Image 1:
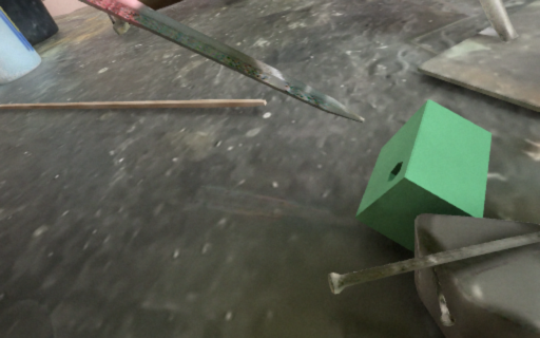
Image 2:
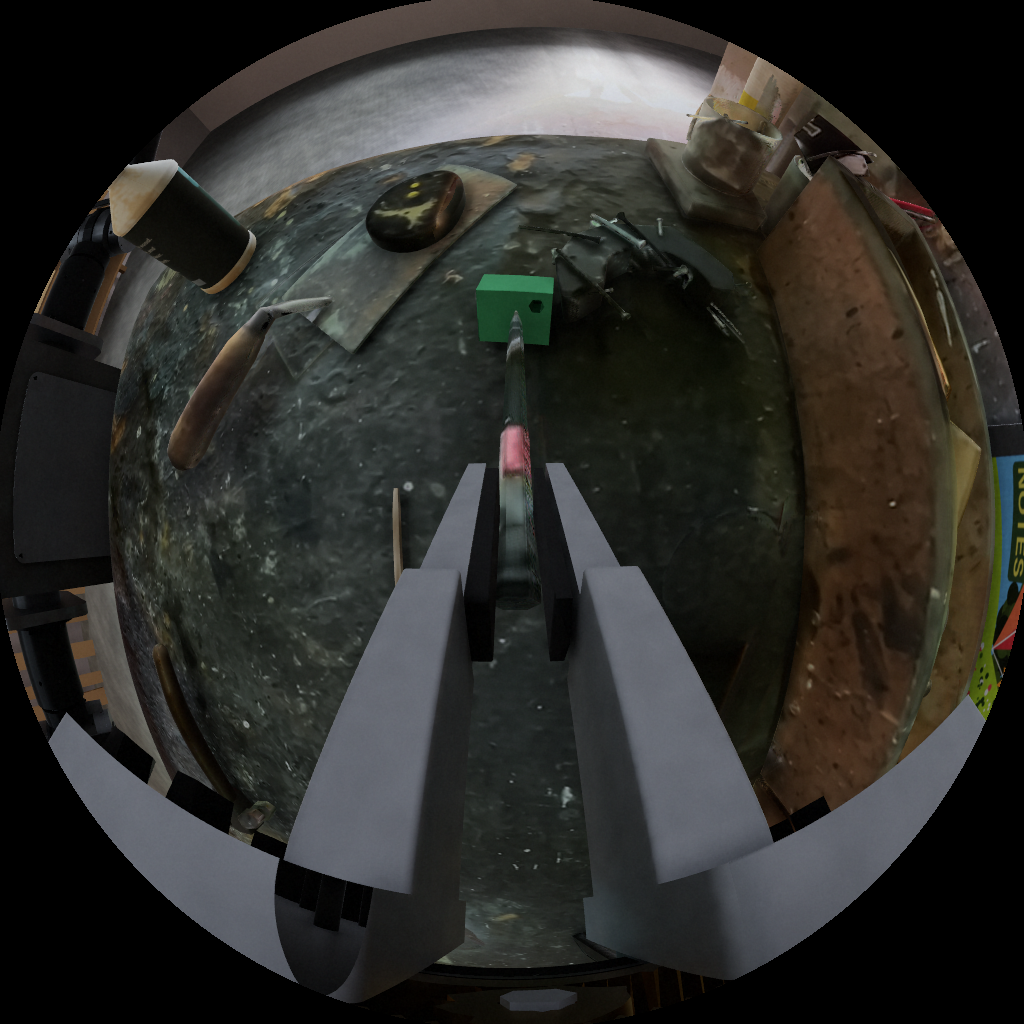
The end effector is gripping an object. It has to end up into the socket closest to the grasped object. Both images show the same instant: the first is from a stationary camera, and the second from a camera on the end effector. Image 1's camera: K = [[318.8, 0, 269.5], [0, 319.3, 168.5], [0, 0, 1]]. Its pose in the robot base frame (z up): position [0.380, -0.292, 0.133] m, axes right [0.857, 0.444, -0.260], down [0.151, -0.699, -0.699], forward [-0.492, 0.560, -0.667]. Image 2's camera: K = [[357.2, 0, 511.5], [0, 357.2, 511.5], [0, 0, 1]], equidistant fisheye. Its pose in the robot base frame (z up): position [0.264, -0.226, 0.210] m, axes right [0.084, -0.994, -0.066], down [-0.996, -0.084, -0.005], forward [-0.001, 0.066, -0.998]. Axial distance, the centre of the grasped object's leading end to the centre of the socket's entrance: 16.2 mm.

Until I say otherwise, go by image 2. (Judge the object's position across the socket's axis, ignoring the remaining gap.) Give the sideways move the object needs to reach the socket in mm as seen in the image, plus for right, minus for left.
+9.0 mm

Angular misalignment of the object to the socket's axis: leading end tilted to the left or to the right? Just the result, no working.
left

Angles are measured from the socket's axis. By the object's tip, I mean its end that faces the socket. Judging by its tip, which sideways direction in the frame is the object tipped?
Left

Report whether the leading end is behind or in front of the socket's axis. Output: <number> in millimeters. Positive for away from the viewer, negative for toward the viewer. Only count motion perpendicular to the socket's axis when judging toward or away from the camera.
-2.9

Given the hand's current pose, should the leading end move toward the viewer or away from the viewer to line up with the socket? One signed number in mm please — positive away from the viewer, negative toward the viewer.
2.9
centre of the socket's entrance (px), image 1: [395, 171]
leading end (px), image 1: [363, 121]
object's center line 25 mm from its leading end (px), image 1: [292, 88]
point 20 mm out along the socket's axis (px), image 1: [339, 140]
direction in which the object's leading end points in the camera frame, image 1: [0.91, 0.43, -0.01]
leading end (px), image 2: [516, 311]
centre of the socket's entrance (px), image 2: [536, 306]
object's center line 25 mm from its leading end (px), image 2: [516, 338]
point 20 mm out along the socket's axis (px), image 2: [534, 324]
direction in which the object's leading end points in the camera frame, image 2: [0.01, -0.85, 0.53]
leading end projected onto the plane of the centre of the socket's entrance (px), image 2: [519, 298]
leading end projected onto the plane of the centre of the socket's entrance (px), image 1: [408, 146]

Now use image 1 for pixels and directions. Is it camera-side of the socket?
No.
